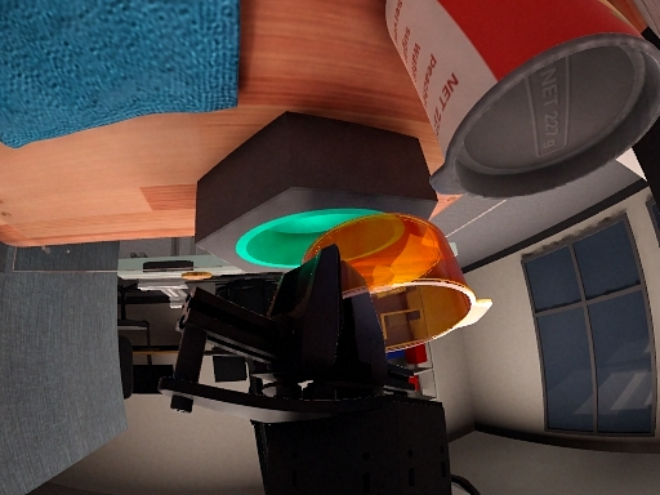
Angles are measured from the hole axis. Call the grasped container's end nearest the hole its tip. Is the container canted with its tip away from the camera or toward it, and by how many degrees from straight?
Tip away from the camera, 20°

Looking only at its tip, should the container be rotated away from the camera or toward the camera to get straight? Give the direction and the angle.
Toward the camera, 20°

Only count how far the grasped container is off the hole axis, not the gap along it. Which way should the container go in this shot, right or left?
It should go left.

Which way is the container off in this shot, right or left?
It's off to the right.
